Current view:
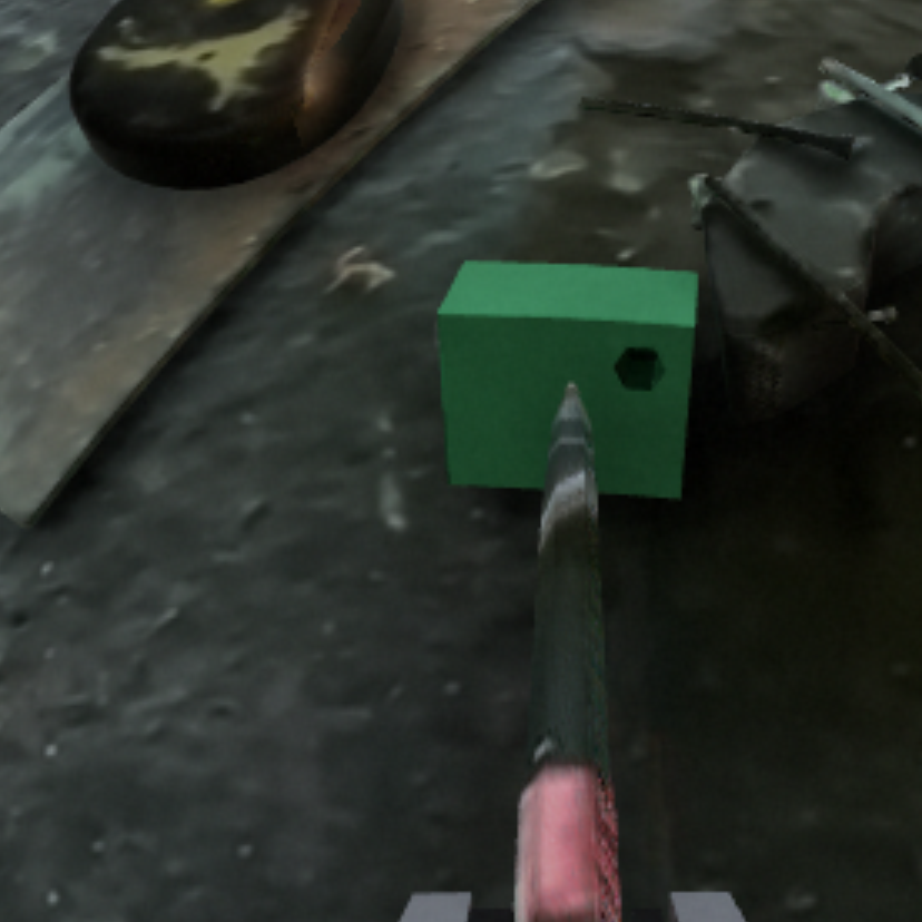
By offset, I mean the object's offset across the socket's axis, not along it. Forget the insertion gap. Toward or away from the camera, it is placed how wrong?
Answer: Too much toward the camera
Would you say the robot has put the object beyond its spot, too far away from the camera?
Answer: No
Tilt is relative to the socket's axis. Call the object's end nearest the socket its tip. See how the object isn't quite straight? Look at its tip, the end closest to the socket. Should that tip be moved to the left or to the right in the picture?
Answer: Right
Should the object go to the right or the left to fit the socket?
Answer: It should go to the right.
